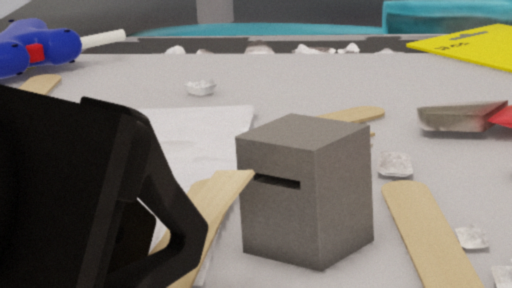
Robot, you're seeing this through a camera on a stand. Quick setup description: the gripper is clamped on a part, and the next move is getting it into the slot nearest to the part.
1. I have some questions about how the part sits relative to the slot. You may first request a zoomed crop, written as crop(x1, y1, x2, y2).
crop(190, 80, 340, 230)
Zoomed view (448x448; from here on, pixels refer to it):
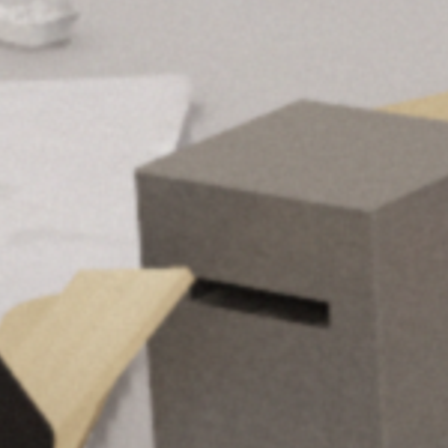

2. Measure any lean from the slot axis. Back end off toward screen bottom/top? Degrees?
Toward screen bottom, 24°

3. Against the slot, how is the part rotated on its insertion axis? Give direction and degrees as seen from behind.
Anticlockwise 14°

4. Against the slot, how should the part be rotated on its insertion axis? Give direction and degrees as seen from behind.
Clockwise 14°

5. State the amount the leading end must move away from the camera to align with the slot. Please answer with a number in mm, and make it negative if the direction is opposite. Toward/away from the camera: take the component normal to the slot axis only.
6

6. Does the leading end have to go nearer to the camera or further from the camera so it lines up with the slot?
Further

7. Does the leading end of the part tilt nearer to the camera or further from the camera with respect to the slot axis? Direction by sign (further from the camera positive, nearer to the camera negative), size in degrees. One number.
-16

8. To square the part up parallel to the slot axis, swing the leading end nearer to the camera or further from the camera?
Further

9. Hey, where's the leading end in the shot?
(136, 274)

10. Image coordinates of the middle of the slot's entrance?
(258, 302)

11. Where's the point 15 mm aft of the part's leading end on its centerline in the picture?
(59, 369)

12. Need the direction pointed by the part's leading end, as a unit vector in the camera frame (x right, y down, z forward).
[0.55, -0.68, 0.48]

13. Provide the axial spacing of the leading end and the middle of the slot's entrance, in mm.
23 mm

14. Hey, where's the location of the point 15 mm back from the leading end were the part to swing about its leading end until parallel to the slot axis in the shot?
(48, 313)

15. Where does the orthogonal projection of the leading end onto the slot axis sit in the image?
(132, 362)

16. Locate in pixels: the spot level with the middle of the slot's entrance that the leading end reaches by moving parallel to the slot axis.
(263, 217)
